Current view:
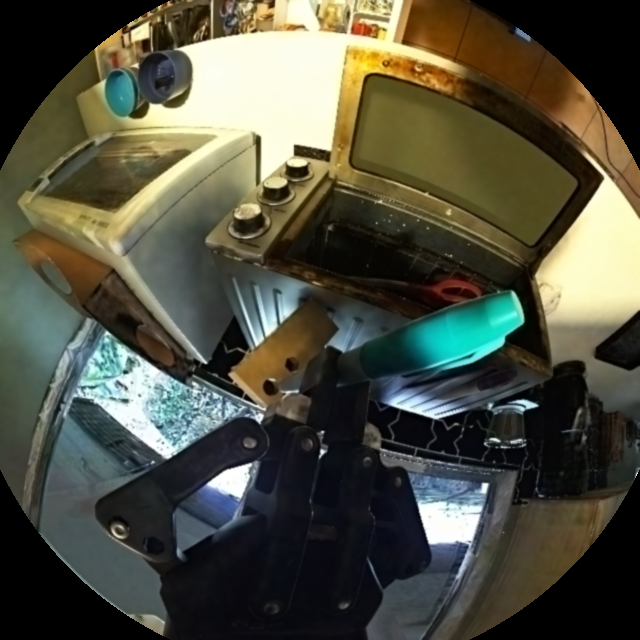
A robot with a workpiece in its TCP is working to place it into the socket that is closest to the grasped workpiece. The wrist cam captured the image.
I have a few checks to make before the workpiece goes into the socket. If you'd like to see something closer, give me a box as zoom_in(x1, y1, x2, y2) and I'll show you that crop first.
zoom_in(230, 340, 330, 440)
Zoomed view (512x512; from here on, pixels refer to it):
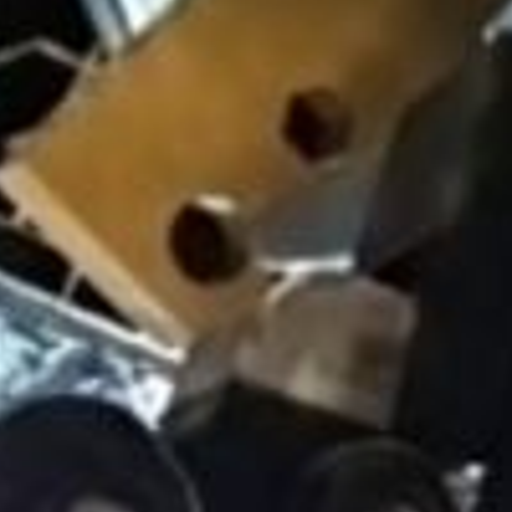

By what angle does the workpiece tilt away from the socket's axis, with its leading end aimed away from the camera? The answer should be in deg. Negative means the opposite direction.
1.4

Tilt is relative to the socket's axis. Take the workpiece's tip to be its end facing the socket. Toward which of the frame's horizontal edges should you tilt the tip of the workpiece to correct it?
Toward the top edge

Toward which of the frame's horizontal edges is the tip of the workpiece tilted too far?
Toward the bottom edge

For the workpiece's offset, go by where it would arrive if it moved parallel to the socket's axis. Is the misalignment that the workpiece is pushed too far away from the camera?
Yes

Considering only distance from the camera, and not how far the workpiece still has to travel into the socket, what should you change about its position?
Move it closer to the camera

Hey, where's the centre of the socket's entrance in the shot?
[211, 241]

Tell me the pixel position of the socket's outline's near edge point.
[169, 244]

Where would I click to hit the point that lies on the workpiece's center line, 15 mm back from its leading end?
[314, 227]

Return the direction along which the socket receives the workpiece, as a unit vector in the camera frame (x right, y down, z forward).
[-0.50, 0.27, 0.82]

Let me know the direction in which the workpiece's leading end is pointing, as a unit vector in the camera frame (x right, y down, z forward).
[-0.48, 0.33, 0.81]

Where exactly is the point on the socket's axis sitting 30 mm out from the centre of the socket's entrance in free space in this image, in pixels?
[284, 235]

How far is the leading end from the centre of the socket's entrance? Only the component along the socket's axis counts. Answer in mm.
22 mm

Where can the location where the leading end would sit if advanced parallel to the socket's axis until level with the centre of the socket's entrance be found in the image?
[223, 241]

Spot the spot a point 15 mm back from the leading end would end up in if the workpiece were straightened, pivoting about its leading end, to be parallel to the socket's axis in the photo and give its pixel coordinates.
[318, 234]
